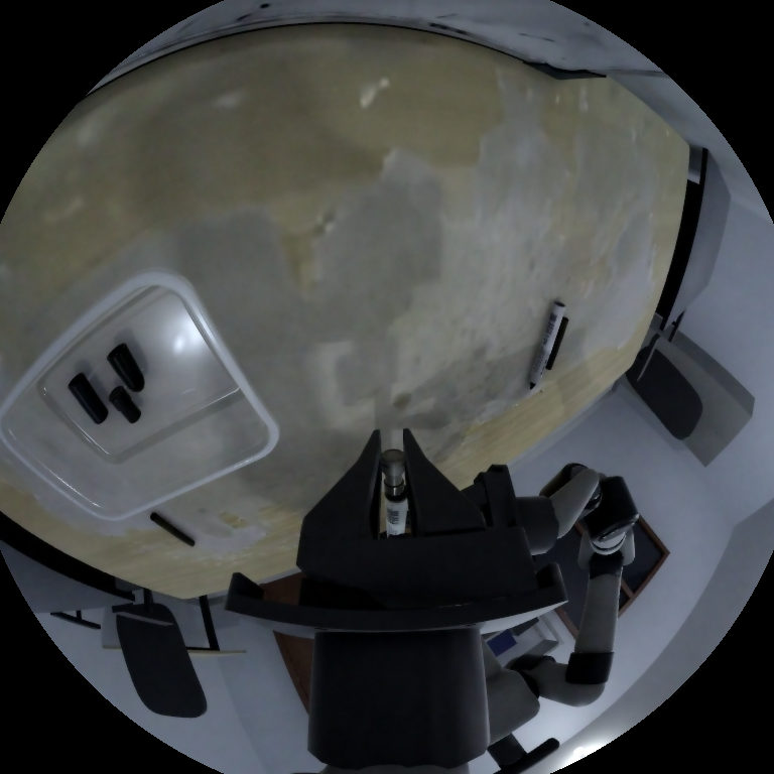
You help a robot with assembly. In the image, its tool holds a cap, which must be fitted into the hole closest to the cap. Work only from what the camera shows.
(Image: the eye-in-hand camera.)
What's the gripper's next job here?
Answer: Tilt the cap's rear end 21° to the near side, pivoting on its leading end. Shift the cap 1.5 mm right. Then slide it straight in.
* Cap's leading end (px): (394, 489)
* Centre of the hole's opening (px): (396, 492)
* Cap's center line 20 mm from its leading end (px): (393, 461)
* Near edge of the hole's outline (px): (396, 501)
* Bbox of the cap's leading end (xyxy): [384, 482, 404, 495]
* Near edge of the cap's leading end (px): (393, 495)
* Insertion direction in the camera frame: [0.02, 0.74, 0.67]
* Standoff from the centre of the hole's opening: 4.7 mm
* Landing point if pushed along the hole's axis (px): (394, 492)
